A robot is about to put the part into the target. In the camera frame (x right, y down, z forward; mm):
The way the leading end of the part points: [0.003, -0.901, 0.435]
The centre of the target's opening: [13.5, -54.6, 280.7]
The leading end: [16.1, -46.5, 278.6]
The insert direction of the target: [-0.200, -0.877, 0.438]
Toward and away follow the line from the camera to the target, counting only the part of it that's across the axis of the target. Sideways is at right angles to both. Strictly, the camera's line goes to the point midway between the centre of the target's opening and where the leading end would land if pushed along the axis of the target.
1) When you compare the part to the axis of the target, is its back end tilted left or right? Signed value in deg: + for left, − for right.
+12
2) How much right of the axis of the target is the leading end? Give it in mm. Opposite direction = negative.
+0.5
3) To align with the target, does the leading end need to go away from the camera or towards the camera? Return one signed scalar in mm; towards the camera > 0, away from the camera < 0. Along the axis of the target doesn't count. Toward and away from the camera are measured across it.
+1.8
